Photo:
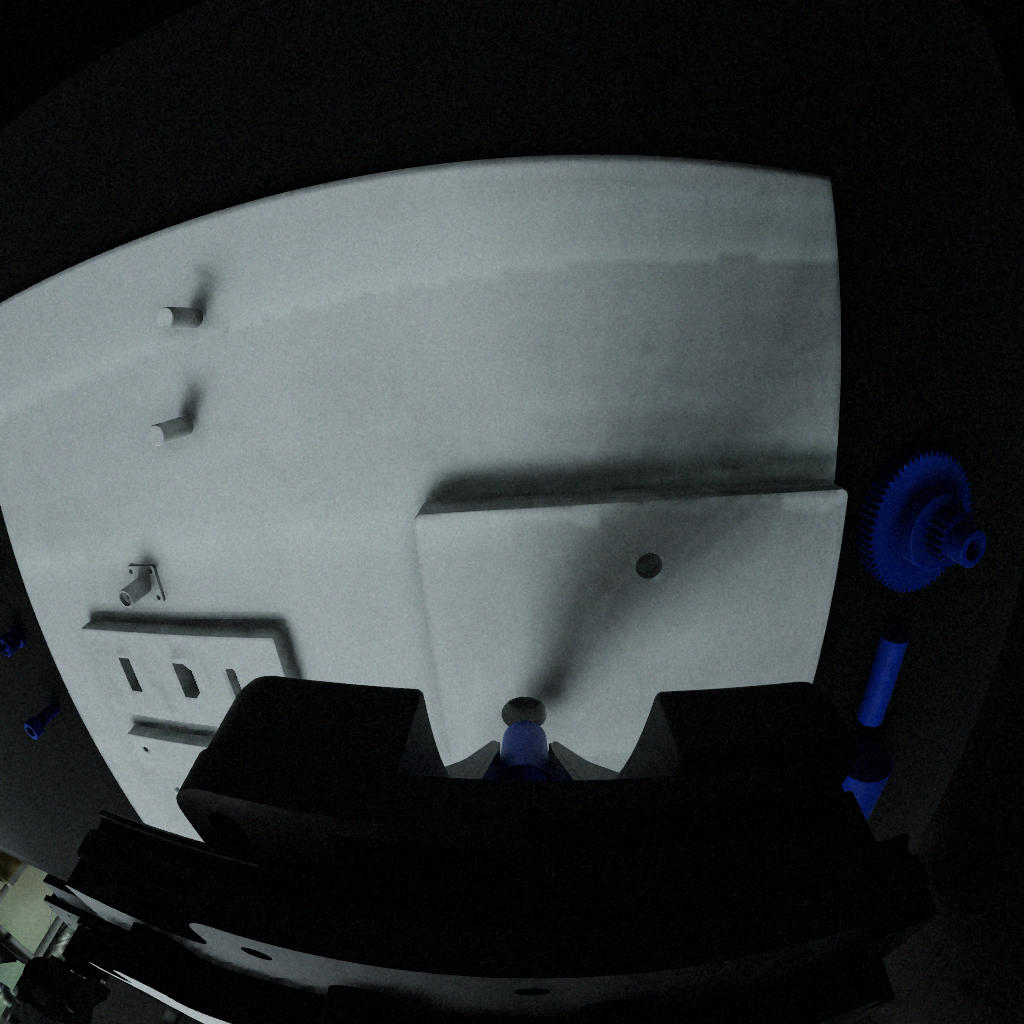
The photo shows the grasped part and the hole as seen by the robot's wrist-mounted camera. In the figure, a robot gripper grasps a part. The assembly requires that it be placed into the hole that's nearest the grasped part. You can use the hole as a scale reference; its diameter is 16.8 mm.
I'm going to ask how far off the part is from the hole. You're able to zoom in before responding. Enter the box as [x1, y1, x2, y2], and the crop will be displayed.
[420, 640, 640, 860]
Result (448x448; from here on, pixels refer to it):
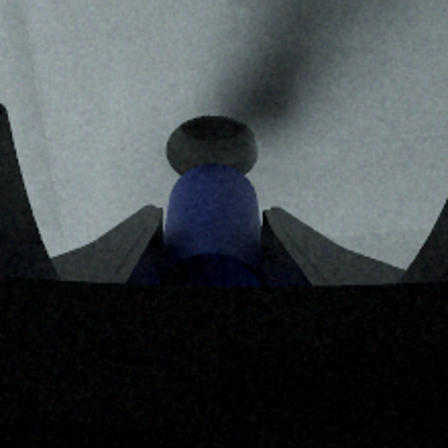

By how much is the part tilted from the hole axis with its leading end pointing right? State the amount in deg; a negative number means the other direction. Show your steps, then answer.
Leading end at [213, 204]
30 mm back along its center line: [212, 260]
If it were straight, that would be at [213, 330]
The difference has a component of 1.1 px left
At about 6.55 px/mm, that's 1.1 / 6.55 = 0.2 mm
Its rear end leans asin(0.2 / 30) = 0° that way
=> 0

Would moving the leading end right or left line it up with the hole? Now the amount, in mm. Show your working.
Leading end at [213, 204], hole at [212, 151]
Gap along the axis ≈ 12.3 mm
Pushed straight in, it lands at [212, 160]
Its miss has a component of 0.2 px right
Scale that way ≈ 5.39 px/mm
Offset = 0.2 / 5.39 = 0.0 mm
=> 0.0 mm

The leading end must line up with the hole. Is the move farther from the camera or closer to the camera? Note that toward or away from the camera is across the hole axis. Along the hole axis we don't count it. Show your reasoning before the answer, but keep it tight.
Leading end at [213, 204], hole at [212, 151]
Gap along the axis ≈ 12.3 mm
Pushed straight in, it lands at [212, 160]
Its miss has a component of 9.4 px farther from the camera
Scale that way ≈ 4.0 px/mm
Offset = 9.4 / 4.0 = 2.4 mm
=> Closer

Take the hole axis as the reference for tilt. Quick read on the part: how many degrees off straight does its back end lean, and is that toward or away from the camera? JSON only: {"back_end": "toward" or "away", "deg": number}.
{"back_end": "toward", "deg": 26}

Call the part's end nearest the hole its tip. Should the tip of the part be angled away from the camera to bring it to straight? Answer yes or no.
no

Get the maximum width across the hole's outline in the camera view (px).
91 px

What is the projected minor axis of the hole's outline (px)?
68 px

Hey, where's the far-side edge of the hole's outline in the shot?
[212, 185]

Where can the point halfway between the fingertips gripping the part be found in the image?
[207, 228]

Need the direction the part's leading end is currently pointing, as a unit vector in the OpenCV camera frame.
[0.03, 0.14, 0.99]

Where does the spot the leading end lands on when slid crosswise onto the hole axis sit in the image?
[213, 195]
